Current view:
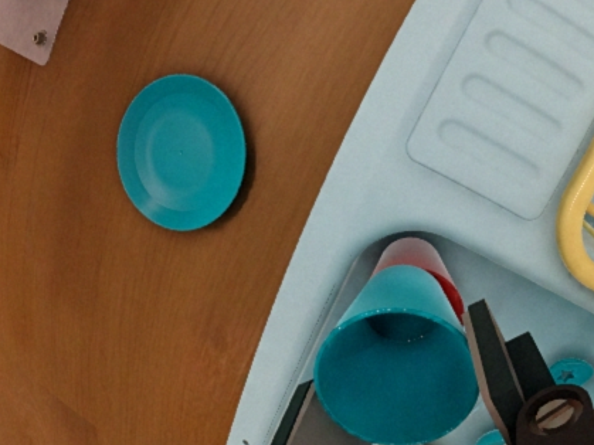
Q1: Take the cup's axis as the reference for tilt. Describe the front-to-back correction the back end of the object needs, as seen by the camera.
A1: Leaning away from the camera
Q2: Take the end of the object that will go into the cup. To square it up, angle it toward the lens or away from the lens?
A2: Toward the lens
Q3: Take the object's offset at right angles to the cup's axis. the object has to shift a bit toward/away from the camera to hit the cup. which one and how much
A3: away, 7.4 mm
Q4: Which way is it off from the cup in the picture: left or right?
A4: Left
